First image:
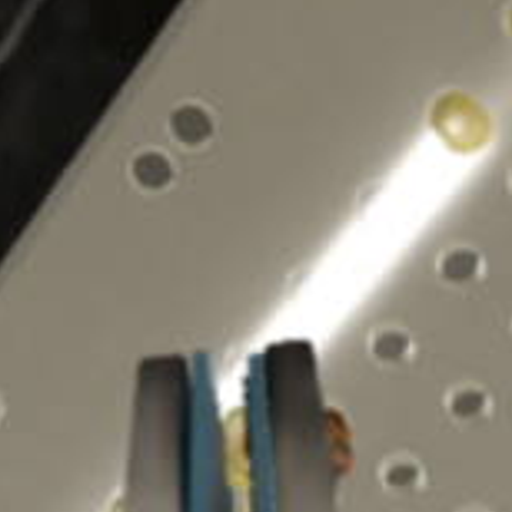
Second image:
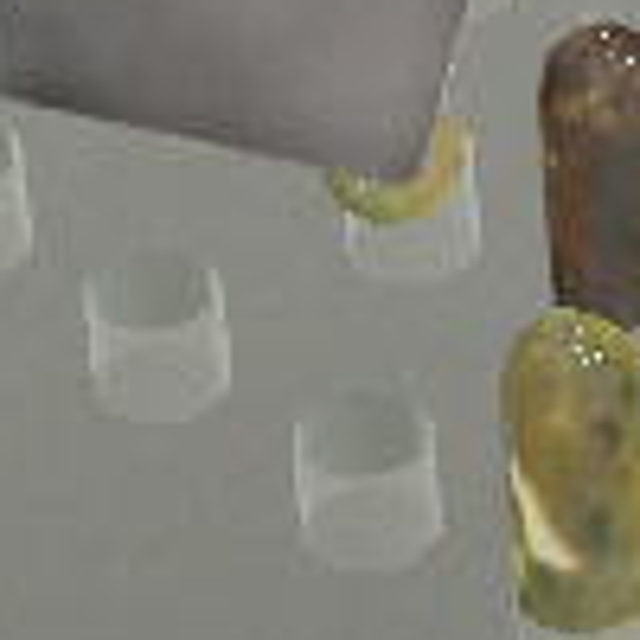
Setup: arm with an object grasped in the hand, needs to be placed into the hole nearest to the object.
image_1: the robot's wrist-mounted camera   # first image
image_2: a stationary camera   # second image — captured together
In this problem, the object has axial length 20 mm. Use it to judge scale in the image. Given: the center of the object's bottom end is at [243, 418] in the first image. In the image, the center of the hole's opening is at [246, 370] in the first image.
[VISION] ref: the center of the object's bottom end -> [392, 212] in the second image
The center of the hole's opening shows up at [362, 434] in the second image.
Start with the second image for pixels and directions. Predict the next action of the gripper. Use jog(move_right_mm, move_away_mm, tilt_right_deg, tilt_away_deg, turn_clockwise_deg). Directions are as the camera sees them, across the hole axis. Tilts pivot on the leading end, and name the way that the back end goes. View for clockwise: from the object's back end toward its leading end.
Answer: jog(-2.2, 0.9, 2, 0, 0)
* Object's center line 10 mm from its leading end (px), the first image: [242, 446]
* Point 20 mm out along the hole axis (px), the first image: [244, 423]
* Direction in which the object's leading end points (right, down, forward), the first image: [0.05, -0.40, 0.92]
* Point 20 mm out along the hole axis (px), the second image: [329, 73]
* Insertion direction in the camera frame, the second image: [0.08, 0.84, 0.54]
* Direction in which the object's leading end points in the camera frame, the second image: [0.11, 0.83, 0.54]
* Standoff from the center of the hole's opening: 12.9 mm
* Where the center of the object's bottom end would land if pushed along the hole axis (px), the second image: [412, 442]
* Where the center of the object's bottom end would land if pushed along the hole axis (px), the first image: [244, 385]

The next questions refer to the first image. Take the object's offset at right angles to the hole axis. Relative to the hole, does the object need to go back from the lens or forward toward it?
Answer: Forward toward the lens, 2.4 mm.

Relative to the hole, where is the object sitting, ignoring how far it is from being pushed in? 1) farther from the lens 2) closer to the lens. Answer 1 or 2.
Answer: 1
